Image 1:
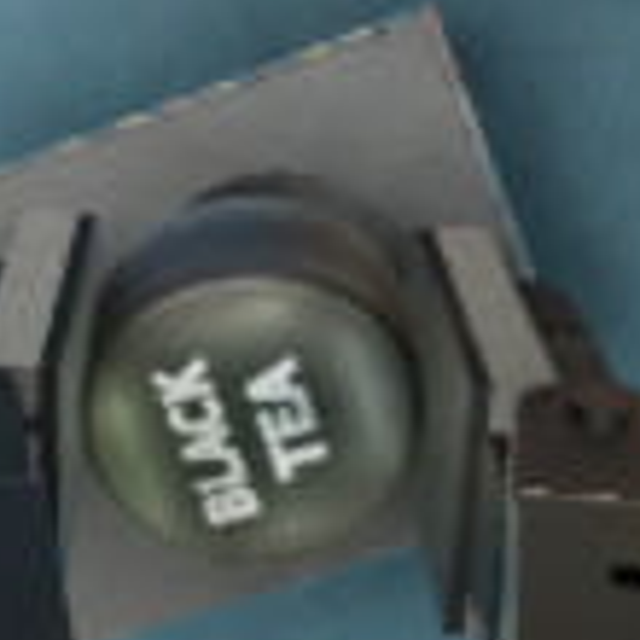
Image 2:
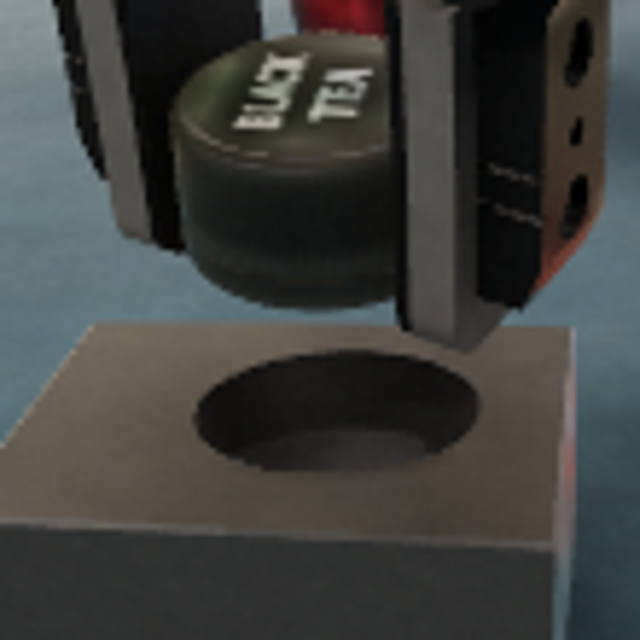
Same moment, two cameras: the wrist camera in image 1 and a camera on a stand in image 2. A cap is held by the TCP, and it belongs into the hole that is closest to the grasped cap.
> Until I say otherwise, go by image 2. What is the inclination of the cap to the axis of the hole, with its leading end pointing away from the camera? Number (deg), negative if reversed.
14
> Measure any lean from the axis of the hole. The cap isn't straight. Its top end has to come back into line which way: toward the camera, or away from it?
away
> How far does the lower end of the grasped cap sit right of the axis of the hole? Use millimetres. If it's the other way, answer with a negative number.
0
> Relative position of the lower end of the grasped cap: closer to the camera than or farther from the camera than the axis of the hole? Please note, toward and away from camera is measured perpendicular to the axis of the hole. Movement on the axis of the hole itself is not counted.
Farther
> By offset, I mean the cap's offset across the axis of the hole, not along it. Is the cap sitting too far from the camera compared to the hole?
Yes
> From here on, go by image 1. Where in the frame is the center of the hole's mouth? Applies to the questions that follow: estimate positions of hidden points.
x=281, y=321
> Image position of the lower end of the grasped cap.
x=251, y=347
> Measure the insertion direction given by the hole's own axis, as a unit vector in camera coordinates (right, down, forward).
[0.12, -0.02, 0.99]
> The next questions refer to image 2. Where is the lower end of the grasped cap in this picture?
x=325, y=229
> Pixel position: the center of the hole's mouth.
x=336, y=407
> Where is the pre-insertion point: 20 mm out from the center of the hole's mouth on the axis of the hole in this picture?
x=323, y=231
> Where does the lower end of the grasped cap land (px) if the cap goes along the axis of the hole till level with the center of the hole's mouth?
x=338, y=400
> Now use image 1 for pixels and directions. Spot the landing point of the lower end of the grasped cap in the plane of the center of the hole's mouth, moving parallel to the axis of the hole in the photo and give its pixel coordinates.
x=273, y=305
